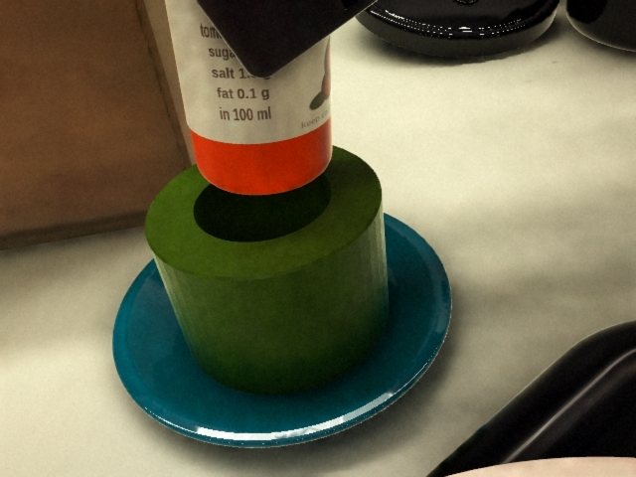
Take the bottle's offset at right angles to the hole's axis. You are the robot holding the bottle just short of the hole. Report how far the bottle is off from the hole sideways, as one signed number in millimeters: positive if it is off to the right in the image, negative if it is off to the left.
+2.4 mm
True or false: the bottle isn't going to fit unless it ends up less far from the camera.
True
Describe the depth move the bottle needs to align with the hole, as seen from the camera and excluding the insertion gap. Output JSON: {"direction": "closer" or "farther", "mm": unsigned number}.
{"direction": "closer", "mm": 0.8}
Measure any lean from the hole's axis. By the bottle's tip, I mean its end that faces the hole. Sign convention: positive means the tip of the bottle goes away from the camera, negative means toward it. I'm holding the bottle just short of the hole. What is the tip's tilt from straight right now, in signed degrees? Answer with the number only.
-2
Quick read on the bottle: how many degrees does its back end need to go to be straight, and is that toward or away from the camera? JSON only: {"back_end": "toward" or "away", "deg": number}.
{"back_end": "toward", "deg": 2}
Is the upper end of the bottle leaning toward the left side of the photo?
No
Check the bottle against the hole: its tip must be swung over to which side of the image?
Right
